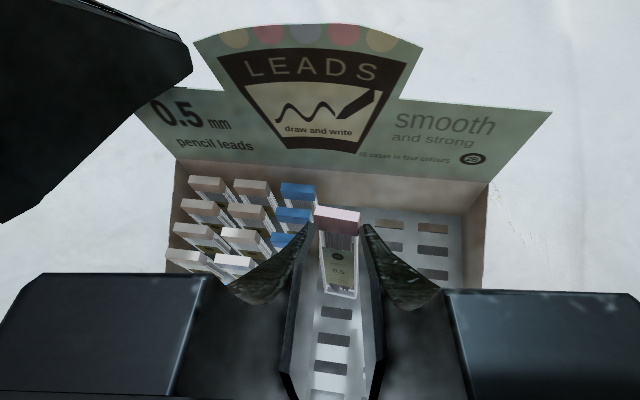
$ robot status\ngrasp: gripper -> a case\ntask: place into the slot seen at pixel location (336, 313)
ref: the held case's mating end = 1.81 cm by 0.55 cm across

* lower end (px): (341, 292)
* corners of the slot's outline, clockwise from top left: (321, 305), (352, 309), (351, 320), (320, 316)
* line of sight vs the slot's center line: 7 degrees
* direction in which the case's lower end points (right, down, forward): [0.07, 0.63, 0.78]

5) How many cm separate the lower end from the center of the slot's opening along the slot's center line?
Can't tell exactly when looking along the axis: about 0.00 to 2.20 cm. A look from the side would help.
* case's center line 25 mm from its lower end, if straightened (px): (339, 283)

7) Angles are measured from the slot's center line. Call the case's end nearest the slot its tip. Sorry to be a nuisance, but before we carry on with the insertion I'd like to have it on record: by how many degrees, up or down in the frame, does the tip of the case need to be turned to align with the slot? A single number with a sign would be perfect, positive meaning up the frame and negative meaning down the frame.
+15°

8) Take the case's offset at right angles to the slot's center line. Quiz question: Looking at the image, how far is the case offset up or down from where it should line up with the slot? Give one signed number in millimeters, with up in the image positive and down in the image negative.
+10.3 mm

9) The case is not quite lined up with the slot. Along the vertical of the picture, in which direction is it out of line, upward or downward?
Upward

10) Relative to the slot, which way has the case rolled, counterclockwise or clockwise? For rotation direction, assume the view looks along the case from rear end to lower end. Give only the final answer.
clockwise

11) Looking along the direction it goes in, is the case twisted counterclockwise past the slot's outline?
No.

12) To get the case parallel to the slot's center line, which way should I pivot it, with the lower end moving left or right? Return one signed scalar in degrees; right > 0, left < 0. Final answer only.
0

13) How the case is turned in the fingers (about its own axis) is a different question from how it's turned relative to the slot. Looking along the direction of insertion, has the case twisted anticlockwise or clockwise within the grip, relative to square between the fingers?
clockwise
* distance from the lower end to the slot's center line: 1.07 cm
